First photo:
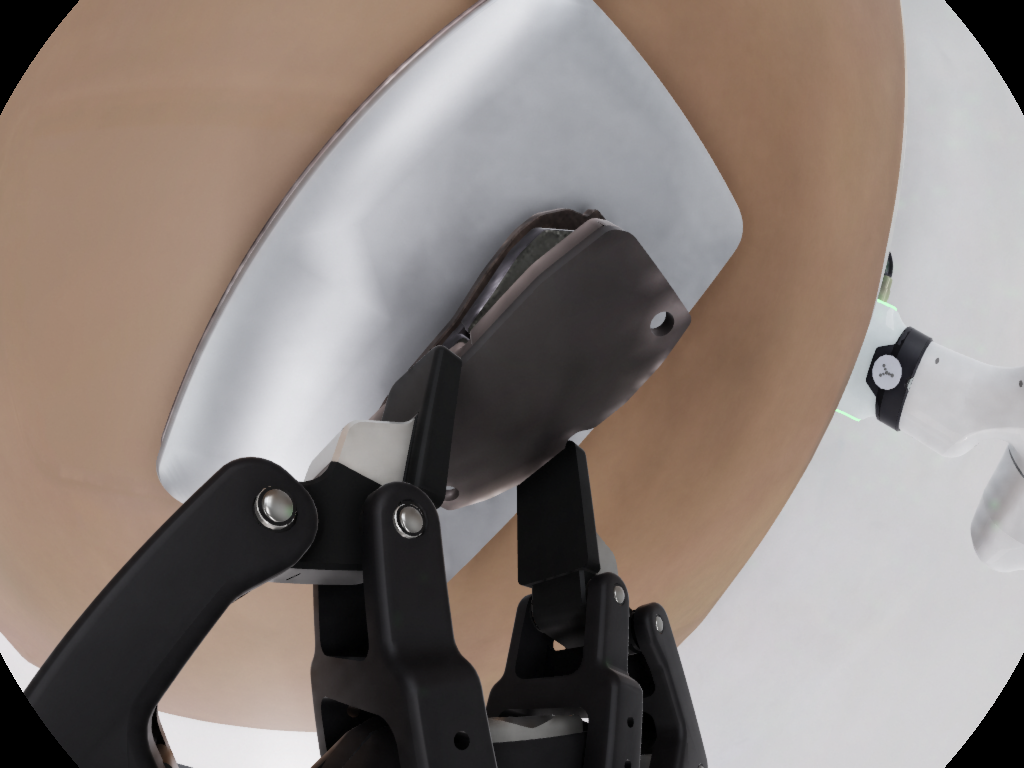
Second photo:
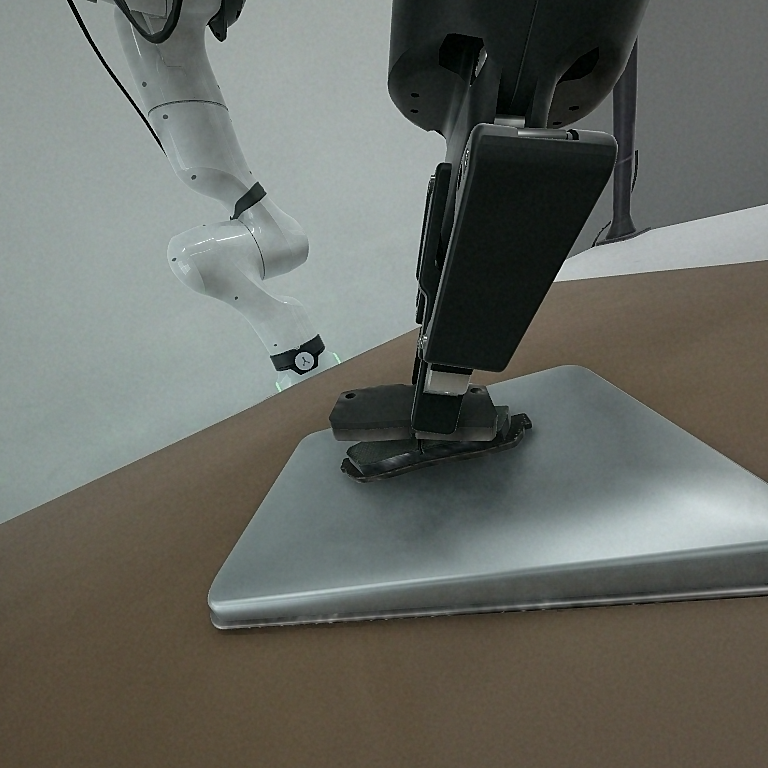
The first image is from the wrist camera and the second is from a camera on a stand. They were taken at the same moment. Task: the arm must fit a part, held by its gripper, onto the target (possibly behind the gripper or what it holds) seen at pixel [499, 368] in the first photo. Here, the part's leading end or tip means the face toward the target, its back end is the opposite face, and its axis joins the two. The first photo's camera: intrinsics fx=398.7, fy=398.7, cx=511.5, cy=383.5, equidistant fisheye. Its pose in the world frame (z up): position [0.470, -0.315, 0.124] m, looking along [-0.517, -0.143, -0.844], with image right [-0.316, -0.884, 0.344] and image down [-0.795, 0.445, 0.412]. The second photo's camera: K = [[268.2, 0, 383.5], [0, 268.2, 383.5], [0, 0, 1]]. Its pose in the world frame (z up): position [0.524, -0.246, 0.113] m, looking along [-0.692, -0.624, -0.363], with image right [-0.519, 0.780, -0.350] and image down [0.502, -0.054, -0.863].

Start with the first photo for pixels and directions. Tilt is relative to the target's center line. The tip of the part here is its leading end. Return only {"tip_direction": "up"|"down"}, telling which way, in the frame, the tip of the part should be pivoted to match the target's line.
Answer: {"tip_direction": "down"}
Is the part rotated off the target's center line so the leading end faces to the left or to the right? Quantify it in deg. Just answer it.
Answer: Right, 11°
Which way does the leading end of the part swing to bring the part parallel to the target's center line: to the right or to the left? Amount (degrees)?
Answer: Left, 11°
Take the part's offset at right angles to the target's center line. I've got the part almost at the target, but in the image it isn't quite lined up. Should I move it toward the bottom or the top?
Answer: bottom
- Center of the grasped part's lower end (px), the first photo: (497, 356)
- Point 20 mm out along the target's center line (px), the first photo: (524, 398)
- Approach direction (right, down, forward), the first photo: [-0.34, -0.41, 0.84]
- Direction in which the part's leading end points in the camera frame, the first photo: [-0.15, -0.55, 0.82]
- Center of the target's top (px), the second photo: (422, 432)
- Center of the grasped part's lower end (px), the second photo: (410, 426)
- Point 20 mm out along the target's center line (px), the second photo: (412, 404)
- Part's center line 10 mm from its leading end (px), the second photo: (409, 412)
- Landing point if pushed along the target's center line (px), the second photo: (417, 442)
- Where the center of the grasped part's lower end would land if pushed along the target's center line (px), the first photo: (485, 342)
